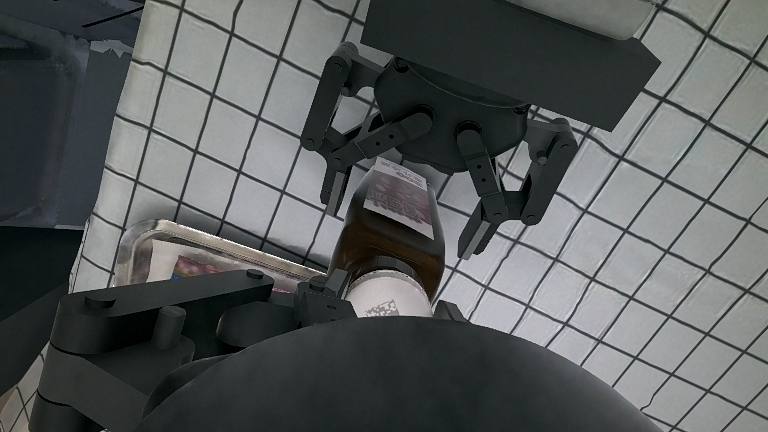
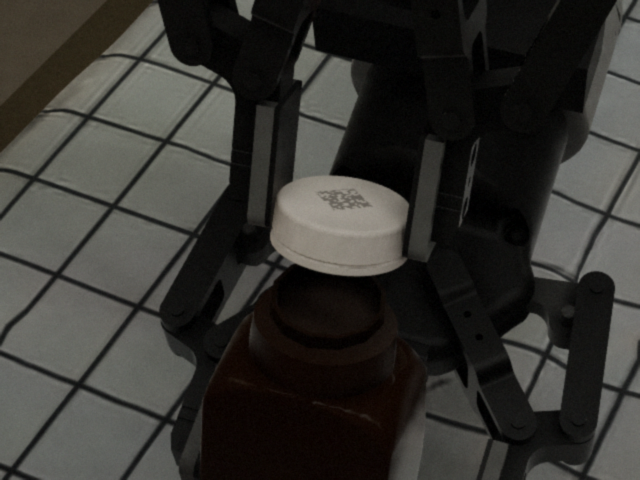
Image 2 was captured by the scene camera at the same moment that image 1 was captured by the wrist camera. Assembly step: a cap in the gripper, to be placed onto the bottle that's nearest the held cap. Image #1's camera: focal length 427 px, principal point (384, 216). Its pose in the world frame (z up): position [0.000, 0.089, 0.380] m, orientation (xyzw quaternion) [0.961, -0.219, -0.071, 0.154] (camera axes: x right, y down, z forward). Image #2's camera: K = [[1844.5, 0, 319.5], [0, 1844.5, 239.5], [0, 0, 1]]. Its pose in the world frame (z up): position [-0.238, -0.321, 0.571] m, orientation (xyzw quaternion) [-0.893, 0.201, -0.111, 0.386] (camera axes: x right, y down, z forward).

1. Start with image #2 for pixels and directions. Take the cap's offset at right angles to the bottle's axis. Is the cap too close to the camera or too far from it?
Too far
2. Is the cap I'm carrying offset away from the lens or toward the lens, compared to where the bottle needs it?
It's offset away from the lens.
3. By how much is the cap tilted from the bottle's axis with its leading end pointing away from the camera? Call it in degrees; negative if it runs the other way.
-17
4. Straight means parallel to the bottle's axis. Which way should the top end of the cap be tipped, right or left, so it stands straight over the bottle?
It should be tipped left.
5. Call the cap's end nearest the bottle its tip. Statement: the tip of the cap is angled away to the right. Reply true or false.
false
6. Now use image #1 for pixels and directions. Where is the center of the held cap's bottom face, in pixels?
(385, 315)
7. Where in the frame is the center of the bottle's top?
(383, 297)
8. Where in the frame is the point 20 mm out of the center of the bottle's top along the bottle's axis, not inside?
(380, 321)
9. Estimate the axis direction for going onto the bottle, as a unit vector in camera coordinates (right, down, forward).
[0.07, -0.33, 0.94]
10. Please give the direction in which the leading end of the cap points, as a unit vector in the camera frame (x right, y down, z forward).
[-0.01, -0.04, 1.00]
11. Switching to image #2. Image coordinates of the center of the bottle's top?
(328, 296)
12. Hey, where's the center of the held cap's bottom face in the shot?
(339, 244)
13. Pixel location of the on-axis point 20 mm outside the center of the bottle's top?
(332, 244)
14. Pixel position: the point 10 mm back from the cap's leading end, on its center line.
(343, 212)
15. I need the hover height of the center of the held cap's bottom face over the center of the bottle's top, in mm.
18 mm
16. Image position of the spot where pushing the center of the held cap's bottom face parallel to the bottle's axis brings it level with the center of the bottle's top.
(336, 291)
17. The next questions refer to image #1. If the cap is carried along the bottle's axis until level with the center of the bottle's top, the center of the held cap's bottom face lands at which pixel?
(387, 293)
